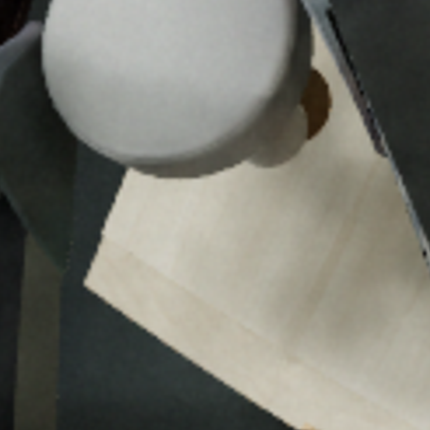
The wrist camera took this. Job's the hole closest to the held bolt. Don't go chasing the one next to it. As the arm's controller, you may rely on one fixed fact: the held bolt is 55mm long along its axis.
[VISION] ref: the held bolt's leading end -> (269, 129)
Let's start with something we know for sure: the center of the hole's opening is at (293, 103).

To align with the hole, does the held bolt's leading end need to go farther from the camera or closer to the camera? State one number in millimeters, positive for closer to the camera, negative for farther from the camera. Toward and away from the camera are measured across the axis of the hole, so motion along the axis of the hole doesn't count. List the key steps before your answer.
Leading end at (269, 129), hole at (293, 103)
Gap along the axis ≈ 10.6 mm
Pushed straight in, it lands at (293, 133)
Its miss has a component of 7.4 px closer to the camera
Scale that way ≈ 4.65 px/mm
Offset = 7.4 / 4.65 = 1.6 mm
So: -1.6
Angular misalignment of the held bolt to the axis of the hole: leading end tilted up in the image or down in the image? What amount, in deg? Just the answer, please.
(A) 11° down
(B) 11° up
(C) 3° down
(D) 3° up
A
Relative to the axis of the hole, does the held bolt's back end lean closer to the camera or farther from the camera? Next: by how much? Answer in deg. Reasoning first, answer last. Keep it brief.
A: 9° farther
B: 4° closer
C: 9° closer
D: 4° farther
Leading end at (269, 129)
50 mm back along its center line: (173, 39)
If it were straight, that would be at (100, 95)
The difference has a component of 51.0 px closer to the camera
At about 6.27 px/mm, that's 51.0 / 6.27 = 8.1 mm
Its back end leans asin(8.1 / 50) = 9° that way, so its leading end points farther from the camera
So: C
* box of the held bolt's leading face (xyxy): [231, 91, 308, 168]
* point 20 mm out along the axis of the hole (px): (245, 90)
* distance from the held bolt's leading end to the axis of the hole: 6.0 mm
